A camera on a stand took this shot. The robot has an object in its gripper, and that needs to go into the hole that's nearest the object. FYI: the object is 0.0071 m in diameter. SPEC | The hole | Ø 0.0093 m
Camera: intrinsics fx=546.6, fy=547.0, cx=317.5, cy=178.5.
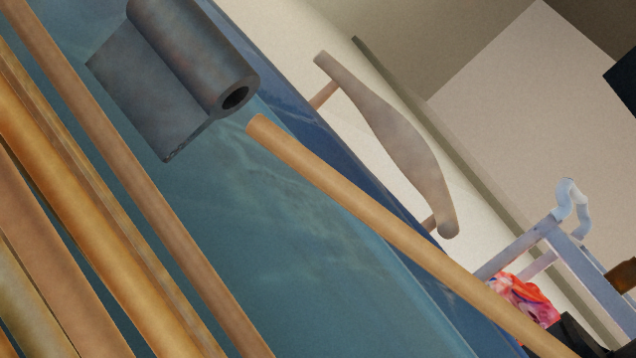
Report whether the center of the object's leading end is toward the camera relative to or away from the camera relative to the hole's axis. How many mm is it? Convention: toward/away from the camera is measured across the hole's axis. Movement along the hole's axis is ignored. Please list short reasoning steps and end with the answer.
Leading end at (252, 122), hole at (235, 98)
Gap along the axis ≈ 7.6 mm
Pushed straight in, it lands at (236, 103)
Its miss has a component of 4.1 px away from the camera
Scale that way ≈ 1.3 px/mm
Offset = 4.1 / 1.3 = 3.2 mm
So: 3.2 mm away
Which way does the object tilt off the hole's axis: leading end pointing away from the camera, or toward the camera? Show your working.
If it were straight, the object would be seen about 72° from end-on
It's seen about 75° from end-on
Its tail end leans 75 - 72 = 3° away from the camera, so its leading end points toward the camera
So: Toward
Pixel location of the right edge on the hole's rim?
(248, 87)
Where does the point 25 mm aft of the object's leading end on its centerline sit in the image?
(322, 175)
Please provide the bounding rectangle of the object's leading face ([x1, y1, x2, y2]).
[244, 112, 260, 132]
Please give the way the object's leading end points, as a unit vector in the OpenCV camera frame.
[-0.79, -0.60, 0.11]
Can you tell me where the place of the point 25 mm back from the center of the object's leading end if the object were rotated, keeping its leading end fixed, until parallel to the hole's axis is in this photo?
(308, 189)
